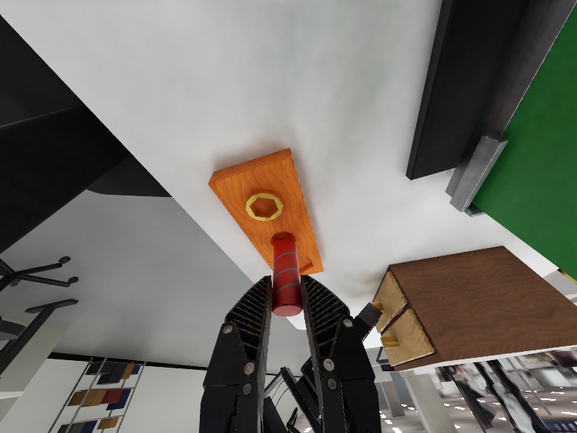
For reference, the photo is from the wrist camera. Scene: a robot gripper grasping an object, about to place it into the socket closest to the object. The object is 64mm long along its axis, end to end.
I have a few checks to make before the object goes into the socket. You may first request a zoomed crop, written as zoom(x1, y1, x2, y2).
zoom(220, 200, 370, 350)
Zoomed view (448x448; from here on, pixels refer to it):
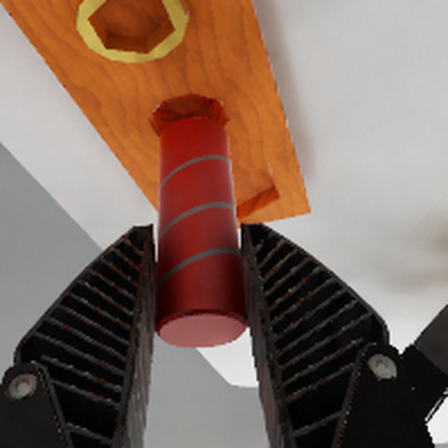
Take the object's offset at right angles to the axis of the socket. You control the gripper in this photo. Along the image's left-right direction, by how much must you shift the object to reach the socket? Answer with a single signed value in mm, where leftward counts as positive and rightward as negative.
+1.4 mm
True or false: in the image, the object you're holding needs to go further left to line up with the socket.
True
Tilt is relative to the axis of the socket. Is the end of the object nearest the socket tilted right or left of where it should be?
right
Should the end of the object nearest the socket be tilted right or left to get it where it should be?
left
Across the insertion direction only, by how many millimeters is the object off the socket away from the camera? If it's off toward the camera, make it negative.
+3.2 mm
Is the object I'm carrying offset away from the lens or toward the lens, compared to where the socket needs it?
It's offset away from the lens.
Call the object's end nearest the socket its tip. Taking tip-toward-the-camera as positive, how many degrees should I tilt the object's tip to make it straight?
3 degrees
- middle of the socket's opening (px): (188, 120)
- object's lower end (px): (194, 138)
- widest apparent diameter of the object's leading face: 68 px
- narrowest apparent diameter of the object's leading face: 43 px
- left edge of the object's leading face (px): (160, 140)
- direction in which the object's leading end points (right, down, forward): [-0.05, -0.65, 0.76]
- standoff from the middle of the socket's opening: 5.5 mm
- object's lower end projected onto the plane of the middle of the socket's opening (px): (193, 125)
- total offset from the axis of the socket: 3.5 mm
